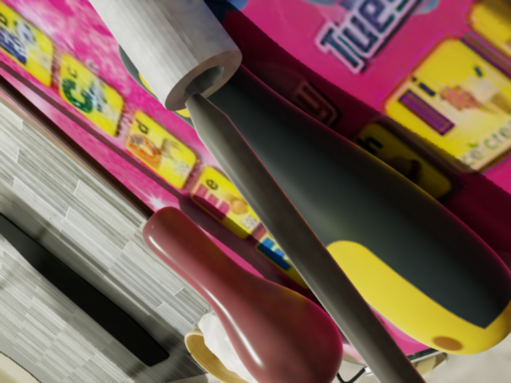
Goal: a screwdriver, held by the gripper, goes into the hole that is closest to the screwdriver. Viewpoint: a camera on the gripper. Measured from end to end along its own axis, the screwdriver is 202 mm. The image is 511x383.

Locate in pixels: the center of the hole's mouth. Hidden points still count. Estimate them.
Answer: (204, 81)
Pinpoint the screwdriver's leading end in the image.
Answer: (192, 98)
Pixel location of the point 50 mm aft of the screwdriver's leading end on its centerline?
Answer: (363, 329)
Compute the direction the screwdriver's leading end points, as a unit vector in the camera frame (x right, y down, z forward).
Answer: [-0.59, -0.80, 0.07]
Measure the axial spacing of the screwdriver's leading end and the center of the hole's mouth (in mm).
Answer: 1.0 mm
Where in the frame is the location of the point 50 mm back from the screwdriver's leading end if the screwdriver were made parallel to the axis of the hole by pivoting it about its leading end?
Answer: (361, 335)
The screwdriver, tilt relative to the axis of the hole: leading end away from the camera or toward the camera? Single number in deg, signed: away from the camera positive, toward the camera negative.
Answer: -4
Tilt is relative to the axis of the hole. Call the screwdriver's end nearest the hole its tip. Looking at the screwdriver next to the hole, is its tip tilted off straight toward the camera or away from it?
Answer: Its tip is tilted off toward the camera.
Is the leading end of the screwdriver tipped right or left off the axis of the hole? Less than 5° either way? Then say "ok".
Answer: ok
